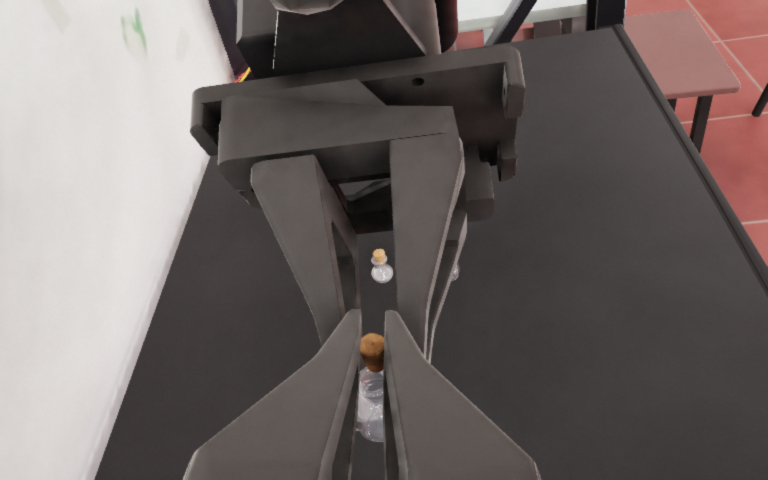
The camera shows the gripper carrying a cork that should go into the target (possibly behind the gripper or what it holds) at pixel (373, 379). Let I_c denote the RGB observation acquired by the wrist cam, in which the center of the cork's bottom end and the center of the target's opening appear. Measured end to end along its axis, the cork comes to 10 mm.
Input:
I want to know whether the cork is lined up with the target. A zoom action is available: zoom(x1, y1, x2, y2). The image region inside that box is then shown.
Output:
zoom(350, 320, 450, 420)
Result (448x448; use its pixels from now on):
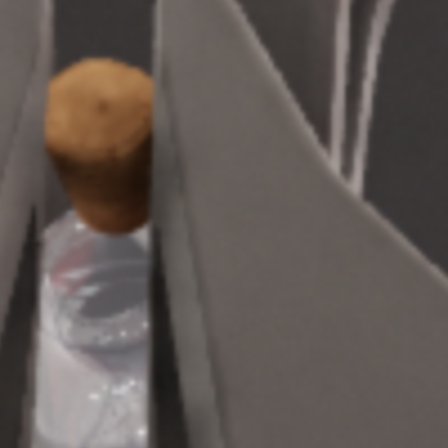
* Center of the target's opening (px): (106, 265)
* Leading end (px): (121, 206)
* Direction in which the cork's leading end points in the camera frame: [0.15, 0.73, 0.67]
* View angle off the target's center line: 36 degrees
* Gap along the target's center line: 1.9 mm
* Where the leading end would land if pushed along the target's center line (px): (126, 224)
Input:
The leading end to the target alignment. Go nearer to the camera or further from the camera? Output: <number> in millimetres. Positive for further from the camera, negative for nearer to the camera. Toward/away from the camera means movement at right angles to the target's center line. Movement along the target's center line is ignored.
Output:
-2.5
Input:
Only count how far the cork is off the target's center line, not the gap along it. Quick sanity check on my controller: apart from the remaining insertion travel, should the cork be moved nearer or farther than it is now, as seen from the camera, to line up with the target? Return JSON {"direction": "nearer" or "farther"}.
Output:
{"direction": "nearer"}
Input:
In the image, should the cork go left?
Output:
Yes
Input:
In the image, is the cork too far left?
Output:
No
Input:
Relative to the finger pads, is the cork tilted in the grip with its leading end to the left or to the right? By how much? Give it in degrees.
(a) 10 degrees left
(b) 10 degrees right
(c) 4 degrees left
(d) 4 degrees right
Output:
b
